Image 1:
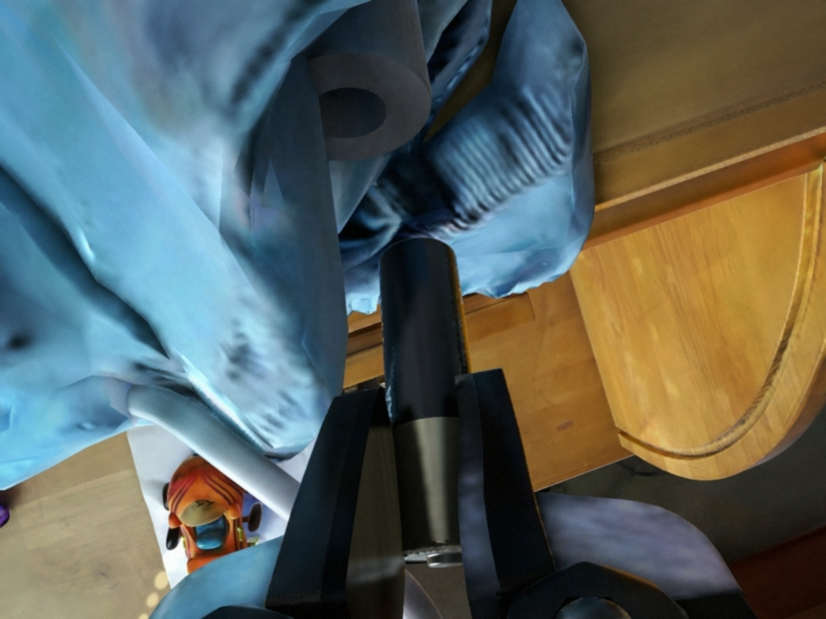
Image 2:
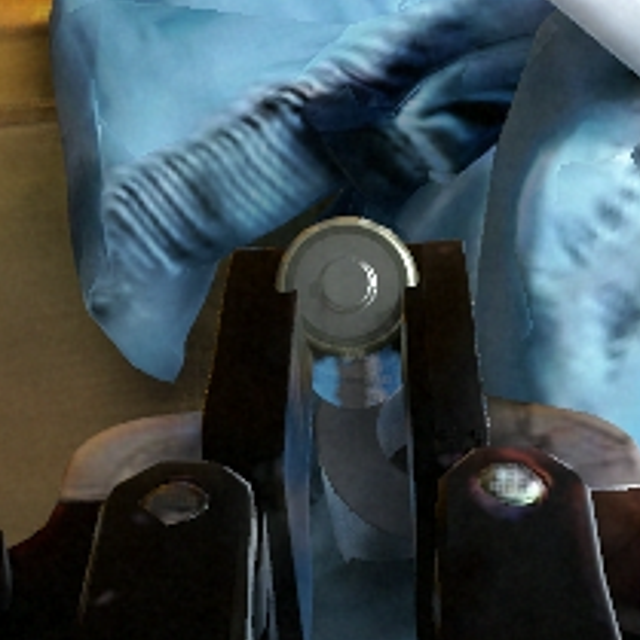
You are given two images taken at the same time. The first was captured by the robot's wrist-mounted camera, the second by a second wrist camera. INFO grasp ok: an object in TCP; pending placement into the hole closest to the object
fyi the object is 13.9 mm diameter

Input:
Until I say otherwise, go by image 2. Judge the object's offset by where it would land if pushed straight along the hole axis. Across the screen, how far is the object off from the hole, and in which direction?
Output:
10.0 mm to the left
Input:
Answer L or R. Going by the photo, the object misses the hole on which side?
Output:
L
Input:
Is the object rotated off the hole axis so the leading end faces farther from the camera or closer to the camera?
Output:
Farther
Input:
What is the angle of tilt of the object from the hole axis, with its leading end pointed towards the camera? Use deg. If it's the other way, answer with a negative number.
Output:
-13.5
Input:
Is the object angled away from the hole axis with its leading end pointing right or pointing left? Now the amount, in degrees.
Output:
Left, 0.8°
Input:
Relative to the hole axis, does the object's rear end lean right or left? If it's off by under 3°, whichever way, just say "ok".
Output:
ok
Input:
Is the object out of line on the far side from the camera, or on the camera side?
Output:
On the camera side, 1.1 mm.
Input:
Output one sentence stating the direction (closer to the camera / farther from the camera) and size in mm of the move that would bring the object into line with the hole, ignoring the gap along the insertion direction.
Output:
Move it 1.1 mm farther from the camera.
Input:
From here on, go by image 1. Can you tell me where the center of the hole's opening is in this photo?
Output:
(347,114)
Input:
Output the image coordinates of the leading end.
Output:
(417,258)
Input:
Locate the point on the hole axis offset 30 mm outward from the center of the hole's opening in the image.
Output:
(361,254)
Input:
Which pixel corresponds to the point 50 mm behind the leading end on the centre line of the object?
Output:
(446,565)
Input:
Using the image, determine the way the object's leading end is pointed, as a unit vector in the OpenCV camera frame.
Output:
[-0.08, -0.86, 0.50]
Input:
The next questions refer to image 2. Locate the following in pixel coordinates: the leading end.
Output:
(355,354)
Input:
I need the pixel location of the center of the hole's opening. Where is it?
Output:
(431,427)
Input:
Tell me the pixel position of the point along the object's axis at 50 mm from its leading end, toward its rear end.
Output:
(346,282)
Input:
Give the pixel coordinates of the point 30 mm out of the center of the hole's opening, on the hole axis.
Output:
(433,352)
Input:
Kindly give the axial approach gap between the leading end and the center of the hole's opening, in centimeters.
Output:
3.30 cm
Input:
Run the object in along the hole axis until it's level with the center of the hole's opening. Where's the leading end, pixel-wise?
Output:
(363,436)
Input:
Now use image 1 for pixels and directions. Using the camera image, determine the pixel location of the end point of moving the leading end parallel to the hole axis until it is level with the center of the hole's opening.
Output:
(396,101)
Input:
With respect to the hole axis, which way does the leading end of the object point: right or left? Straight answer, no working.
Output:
Right
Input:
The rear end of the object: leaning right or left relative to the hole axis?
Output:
Left
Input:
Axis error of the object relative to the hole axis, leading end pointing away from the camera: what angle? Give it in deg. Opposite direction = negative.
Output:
13.3
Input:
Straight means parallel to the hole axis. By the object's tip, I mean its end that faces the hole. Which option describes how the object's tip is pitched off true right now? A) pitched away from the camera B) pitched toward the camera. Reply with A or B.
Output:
A
